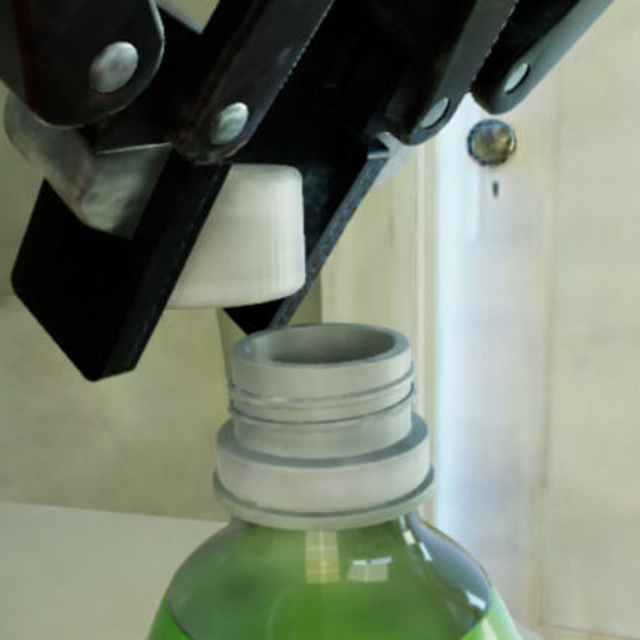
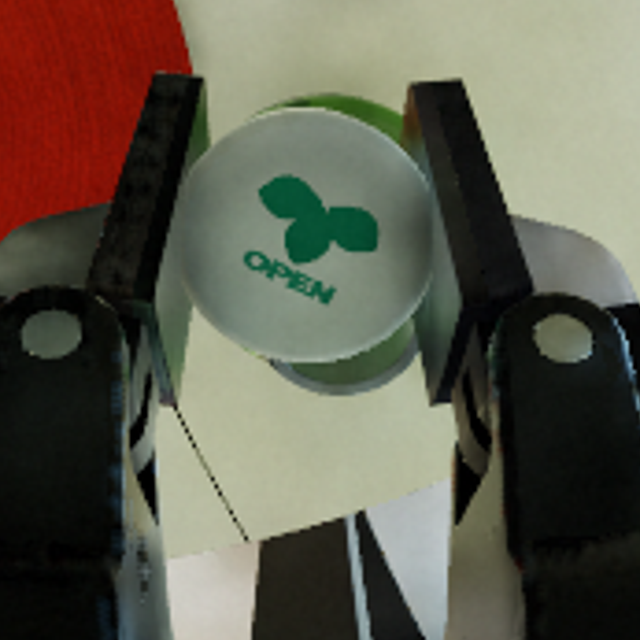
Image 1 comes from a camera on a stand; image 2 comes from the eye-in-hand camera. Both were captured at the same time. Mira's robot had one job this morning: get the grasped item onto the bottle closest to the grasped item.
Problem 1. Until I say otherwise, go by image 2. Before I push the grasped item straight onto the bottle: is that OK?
No. Shift the grasped item 5.3 mm right and 17.1 mm toward the bottom of the picture. Then push it straight on.
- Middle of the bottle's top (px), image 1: [320, 342]
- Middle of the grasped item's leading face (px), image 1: [203, 290]
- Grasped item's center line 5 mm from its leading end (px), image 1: [201, 256]
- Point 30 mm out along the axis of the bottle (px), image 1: [313, 122]
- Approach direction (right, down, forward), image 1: [0.04, 0.96, 0.28]
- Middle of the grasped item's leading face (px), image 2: [303, 217]
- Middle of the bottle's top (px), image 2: [341, 321]
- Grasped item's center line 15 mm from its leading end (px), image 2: [305, 239]
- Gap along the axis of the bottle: 6.8 mm
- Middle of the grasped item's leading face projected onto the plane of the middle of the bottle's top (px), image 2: [304, 209]
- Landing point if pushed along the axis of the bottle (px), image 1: [206, 336]
